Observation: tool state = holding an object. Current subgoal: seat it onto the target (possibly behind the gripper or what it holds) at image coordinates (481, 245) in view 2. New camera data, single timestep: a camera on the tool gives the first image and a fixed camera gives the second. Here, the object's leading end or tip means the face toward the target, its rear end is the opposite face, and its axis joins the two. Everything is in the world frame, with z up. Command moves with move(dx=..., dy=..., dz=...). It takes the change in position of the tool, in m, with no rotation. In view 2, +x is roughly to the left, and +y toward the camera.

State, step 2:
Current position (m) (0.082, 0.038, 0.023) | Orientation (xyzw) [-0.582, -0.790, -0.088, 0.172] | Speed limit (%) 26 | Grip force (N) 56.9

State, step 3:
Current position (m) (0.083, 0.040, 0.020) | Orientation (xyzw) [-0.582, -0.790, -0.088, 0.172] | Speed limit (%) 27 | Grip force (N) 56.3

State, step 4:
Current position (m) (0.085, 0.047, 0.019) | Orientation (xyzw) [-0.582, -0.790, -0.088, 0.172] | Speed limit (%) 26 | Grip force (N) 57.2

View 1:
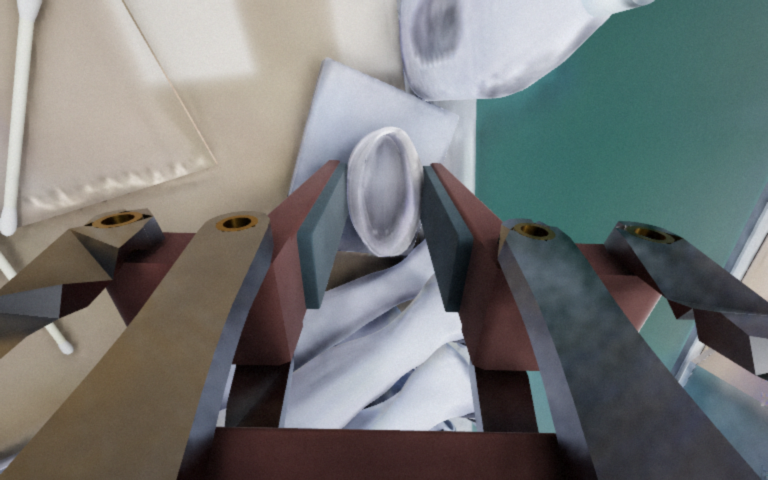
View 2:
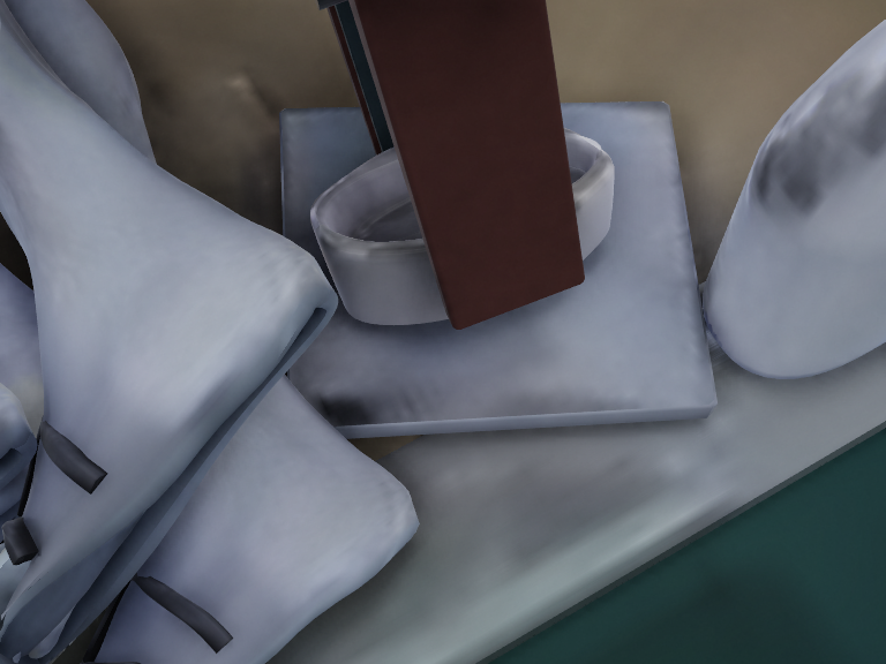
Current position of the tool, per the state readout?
(0.085, 0.047, 0.019)
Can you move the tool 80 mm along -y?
move(dx=0.000, dy=-0.080, dz=0.000)
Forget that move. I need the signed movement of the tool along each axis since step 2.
(0.003, 0.009, -0.004)
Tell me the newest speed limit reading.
26%
